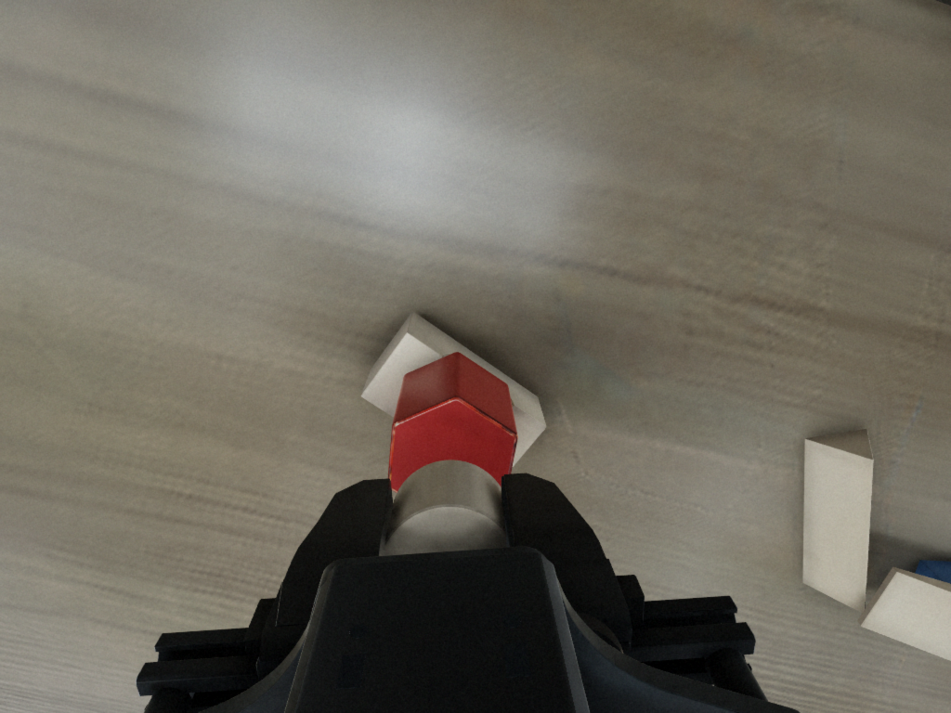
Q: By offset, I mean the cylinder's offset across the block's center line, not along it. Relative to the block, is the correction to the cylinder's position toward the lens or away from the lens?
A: Away from the lens
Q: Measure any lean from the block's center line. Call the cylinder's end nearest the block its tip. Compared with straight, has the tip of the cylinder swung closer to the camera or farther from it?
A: farther
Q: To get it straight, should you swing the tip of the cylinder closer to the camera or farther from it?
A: closer
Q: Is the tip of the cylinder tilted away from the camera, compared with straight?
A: Yes
